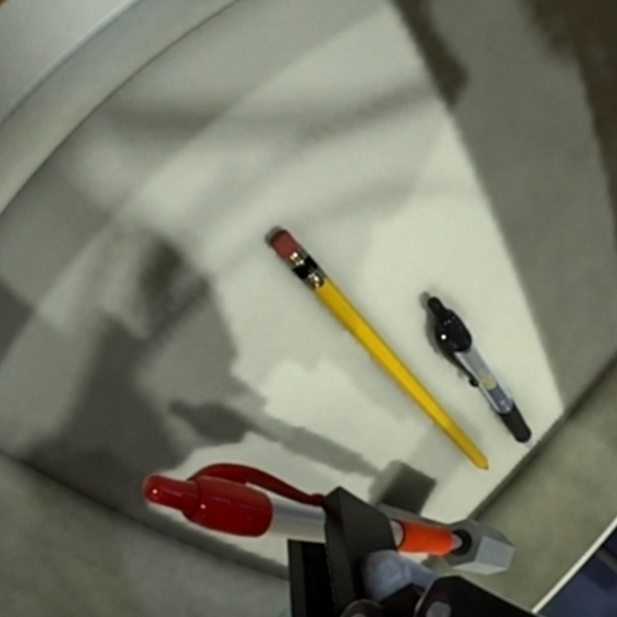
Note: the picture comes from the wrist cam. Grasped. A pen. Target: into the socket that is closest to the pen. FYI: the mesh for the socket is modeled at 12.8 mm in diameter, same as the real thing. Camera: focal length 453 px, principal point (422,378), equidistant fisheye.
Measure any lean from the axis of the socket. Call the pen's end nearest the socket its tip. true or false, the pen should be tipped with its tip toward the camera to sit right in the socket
true

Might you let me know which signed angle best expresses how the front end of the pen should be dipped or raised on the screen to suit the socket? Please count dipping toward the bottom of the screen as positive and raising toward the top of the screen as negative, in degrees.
+5°

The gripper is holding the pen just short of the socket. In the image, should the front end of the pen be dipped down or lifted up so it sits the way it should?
down

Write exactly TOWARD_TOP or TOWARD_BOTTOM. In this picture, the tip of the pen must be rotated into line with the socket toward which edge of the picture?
TOWARD_BOTTOM
